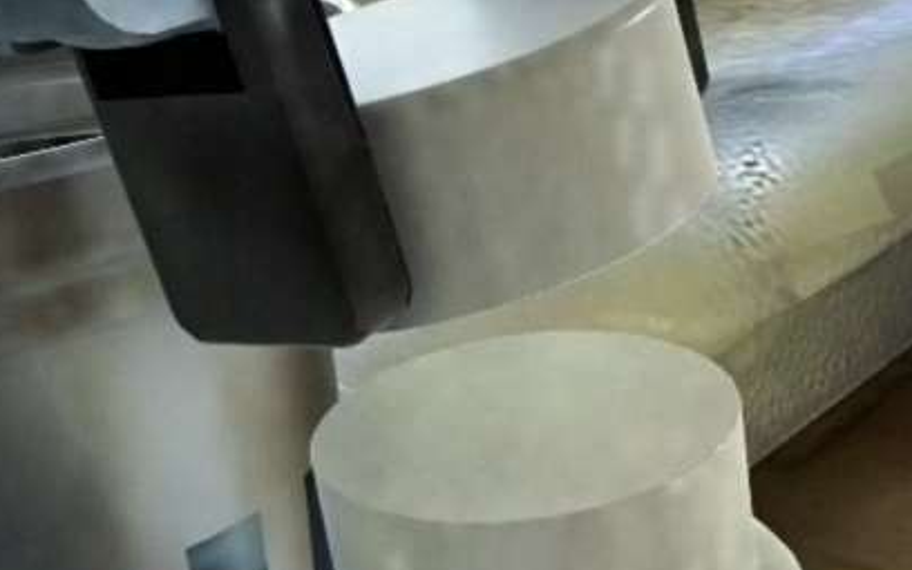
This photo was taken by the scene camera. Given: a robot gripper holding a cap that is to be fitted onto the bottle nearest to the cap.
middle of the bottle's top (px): x=524, y=415
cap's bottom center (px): x=472, y=231
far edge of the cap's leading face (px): x=466, y=165
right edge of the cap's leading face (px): x=715, y=162
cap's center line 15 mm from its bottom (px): x=424, y=74
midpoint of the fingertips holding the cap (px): x=478, y=231
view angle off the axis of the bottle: 65°
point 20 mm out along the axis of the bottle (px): x=498, y=218
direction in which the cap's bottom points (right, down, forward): [0.25, 0.88, 0.41]
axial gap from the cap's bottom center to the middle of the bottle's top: 18.8 mm
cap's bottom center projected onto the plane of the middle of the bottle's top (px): x=498, y=415
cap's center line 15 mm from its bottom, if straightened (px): x=449, y=70
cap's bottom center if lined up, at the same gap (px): x=499, y=230

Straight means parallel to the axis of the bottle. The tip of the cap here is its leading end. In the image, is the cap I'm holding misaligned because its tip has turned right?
Yes

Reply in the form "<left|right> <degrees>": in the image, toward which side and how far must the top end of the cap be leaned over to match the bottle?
right 9

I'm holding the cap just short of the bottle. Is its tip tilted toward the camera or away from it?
Toward the camera.

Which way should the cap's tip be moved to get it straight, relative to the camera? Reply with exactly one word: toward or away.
away
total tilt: 9°
